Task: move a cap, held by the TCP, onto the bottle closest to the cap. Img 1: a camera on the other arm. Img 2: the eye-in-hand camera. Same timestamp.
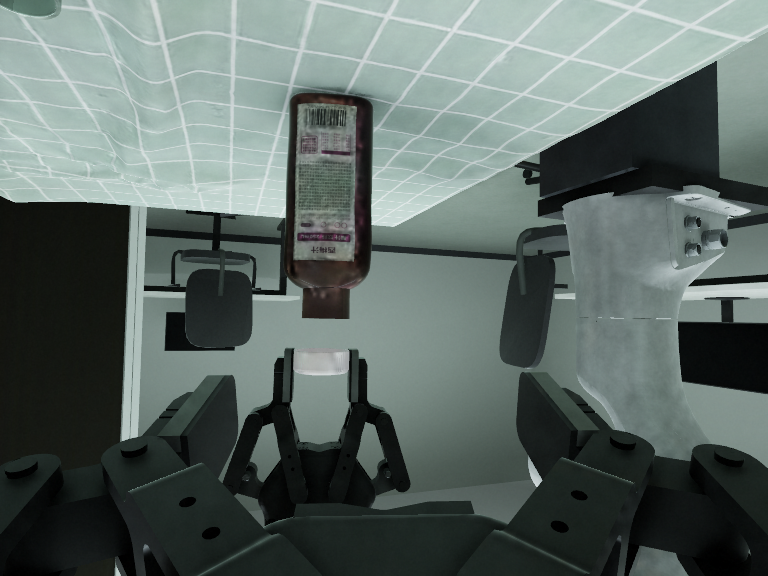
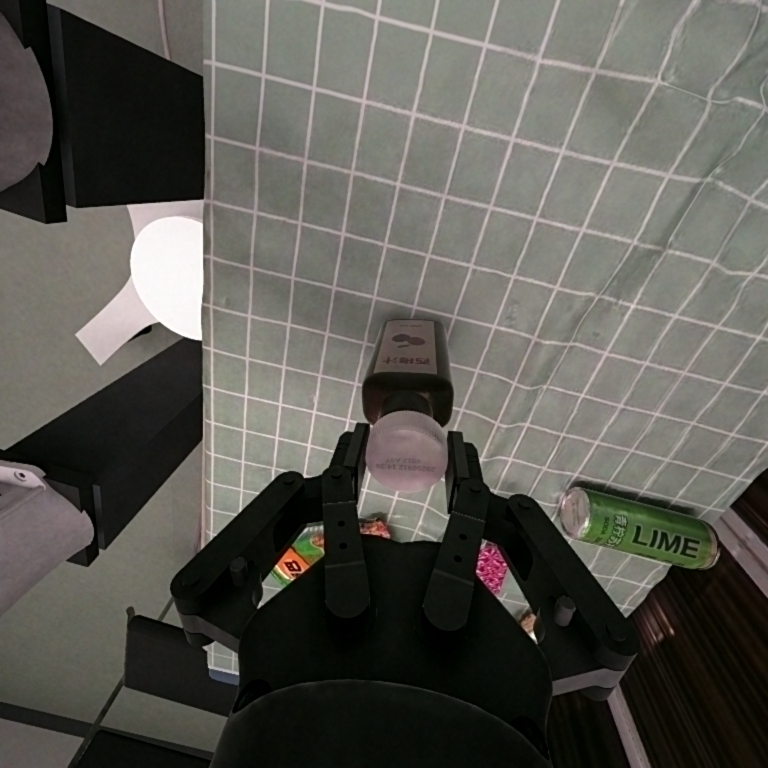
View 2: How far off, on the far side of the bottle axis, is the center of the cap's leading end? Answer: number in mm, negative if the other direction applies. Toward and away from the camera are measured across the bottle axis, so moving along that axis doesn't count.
-10
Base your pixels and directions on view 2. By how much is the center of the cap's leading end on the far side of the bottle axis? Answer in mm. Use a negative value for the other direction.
-10
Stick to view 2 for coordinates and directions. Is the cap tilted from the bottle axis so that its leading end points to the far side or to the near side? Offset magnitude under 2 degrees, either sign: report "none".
none
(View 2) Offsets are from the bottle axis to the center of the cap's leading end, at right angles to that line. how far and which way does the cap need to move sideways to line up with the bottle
2 mm left
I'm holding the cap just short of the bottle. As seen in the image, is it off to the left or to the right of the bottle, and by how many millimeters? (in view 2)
To the right, 2 mm
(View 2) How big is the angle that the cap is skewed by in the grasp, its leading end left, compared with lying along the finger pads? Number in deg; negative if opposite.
0
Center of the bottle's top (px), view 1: (325, 318)
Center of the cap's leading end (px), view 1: (321, 349)
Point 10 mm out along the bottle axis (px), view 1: (325, 332)
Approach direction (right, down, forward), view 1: [0.02, -1.00, 0.06]
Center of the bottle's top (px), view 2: (404, 433)
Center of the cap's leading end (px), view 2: (407, 443)
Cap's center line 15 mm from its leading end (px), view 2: (405, 462)
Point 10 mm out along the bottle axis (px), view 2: (403, 443)
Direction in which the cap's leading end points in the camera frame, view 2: [0.10, -0.46, 0.88]
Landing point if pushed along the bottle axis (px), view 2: (409, 419)
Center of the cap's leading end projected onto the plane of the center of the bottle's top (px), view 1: (322, 318)
